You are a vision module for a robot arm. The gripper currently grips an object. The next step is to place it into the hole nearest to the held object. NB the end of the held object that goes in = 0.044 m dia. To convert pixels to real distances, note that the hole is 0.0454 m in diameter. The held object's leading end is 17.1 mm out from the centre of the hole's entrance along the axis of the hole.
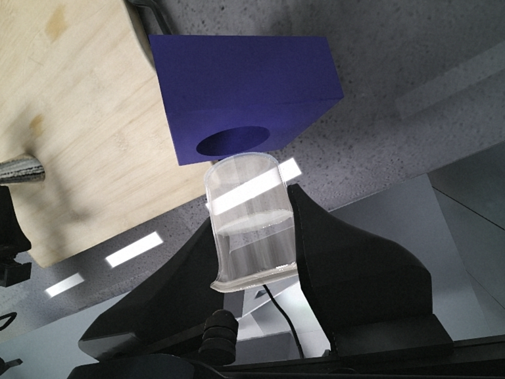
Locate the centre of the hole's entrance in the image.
(233,143)
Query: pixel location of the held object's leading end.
(240,168)
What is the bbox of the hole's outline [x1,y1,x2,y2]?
[196, 126, 270, 156]
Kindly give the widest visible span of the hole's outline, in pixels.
76 px
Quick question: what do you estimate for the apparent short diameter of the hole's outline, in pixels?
25 px
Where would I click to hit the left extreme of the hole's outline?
(197,151)
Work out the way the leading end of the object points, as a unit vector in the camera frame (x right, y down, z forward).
[-0.24, -0.91, 0.33]
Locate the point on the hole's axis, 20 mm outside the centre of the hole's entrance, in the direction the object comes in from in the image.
(241,174)
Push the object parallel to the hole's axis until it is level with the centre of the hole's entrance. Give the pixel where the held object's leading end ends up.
(234,141)
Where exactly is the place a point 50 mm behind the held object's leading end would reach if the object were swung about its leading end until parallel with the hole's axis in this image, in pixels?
(262,254)
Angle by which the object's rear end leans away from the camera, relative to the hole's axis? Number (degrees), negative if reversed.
-14
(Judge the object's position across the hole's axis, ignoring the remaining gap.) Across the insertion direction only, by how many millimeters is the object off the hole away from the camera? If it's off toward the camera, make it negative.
-3.5 mm
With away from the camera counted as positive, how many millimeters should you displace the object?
3.5 mm
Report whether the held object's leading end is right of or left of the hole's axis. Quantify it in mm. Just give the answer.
Right, 0.3 mm
